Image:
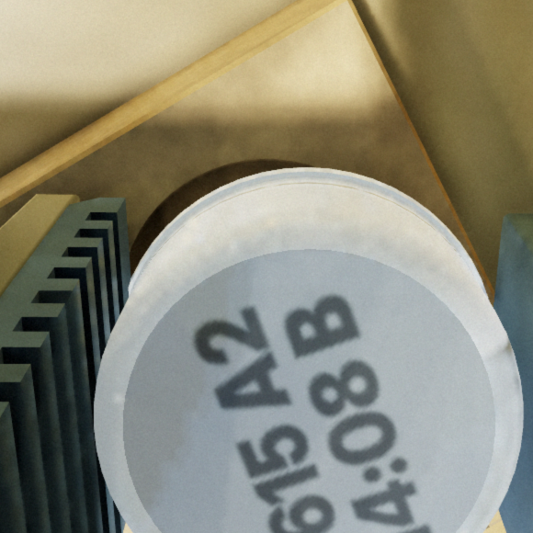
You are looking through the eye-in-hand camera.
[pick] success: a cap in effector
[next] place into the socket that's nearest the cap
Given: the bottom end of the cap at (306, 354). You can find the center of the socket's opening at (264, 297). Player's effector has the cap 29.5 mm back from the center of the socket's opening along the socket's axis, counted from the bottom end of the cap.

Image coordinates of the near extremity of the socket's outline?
(218, 166)
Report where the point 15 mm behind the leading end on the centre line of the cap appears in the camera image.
(308, 410)
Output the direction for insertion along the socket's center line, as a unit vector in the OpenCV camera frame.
[-0.16, -0.40, 0.90]
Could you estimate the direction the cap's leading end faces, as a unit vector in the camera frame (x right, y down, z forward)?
[-0.02, -0.26, 0.97]
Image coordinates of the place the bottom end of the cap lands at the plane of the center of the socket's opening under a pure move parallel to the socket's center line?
(266, 248)
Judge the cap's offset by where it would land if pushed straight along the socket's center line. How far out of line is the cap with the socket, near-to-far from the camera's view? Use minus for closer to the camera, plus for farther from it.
-6 mm
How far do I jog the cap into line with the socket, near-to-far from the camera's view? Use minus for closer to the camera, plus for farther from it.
+6 mm
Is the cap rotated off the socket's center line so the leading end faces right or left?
Right
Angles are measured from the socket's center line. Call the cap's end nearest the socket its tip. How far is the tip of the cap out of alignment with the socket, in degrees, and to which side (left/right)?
5 degrees, right
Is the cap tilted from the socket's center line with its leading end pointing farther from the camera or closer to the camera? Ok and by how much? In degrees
Farther, 11 degrees
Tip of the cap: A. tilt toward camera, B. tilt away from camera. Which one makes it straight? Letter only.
A
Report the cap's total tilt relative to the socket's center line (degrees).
12 degrees
